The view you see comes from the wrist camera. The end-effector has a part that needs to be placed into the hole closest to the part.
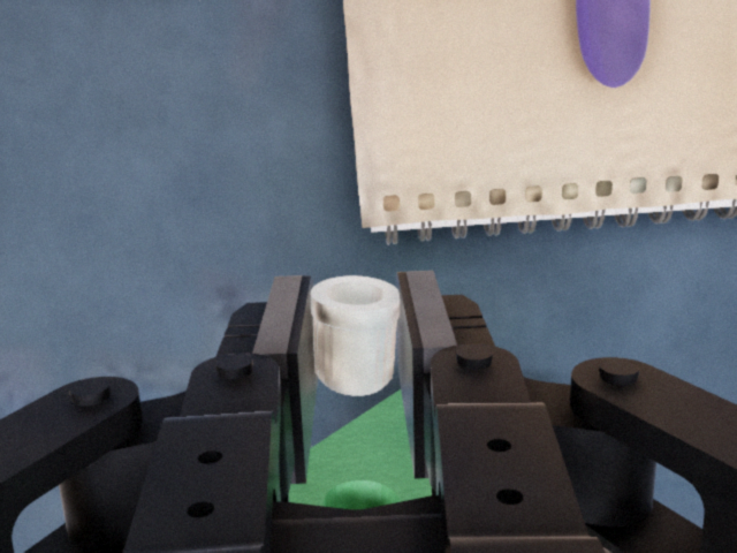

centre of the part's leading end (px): (354, 380)
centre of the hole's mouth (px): (362, 503)
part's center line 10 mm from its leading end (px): (355, 332)
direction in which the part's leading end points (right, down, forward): [-0.03, 0.93, 0.38]
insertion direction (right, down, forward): [-0.02, 0.93, 0.37]
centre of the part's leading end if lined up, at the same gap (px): (365, 356)
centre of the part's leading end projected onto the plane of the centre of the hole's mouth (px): (352, 533)
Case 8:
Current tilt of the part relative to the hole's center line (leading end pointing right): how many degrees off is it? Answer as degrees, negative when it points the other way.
-1
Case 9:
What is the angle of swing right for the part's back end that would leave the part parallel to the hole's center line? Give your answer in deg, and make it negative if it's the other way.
-1
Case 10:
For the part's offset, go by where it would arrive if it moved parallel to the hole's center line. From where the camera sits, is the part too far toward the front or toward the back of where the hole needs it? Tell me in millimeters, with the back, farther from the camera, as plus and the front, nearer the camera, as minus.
-9.9 mm
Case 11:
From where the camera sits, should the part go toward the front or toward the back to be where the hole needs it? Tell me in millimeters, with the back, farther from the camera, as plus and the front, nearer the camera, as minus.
+9.9 mm
